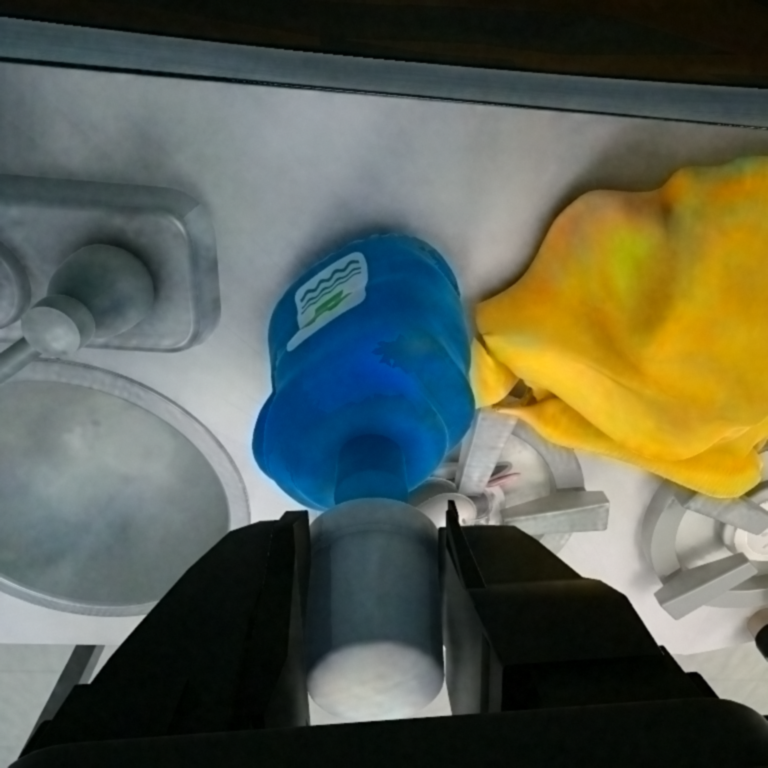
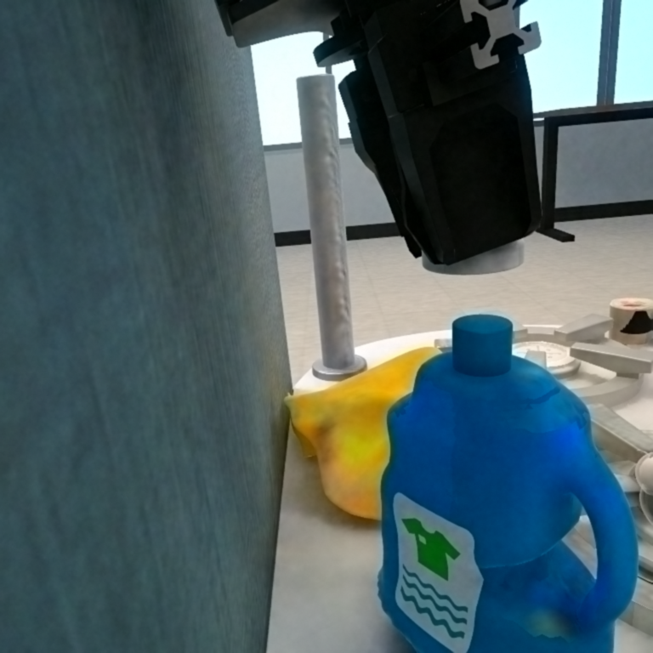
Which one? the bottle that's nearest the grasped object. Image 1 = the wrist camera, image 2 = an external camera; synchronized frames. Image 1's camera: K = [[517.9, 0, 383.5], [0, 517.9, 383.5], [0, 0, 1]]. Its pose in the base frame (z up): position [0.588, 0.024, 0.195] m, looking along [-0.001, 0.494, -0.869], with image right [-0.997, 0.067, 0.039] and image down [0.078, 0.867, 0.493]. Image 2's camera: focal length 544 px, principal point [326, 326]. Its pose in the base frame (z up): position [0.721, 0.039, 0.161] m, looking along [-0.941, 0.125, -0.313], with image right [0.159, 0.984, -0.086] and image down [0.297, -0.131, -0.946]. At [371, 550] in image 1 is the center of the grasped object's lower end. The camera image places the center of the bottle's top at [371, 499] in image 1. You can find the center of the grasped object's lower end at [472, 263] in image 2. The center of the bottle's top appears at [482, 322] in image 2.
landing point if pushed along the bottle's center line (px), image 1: [370, 489]
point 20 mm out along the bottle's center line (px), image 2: [482, 247]
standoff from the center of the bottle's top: 16.1 mm
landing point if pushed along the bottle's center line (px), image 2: [472, 323]

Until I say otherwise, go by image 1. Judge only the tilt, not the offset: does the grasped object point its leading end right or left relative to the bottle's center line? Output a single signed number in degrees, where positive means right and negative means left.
-0.2
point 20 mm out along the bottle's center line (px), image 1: [373, 579]
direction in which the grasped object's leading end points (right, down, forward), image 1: [-0.04, -0.48, 0.88]

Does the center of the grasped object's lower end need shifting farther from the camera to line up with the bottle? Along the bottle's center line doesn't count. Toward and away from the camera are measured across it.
yes

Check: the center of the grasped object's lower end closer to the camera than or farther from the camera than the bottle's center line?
closer
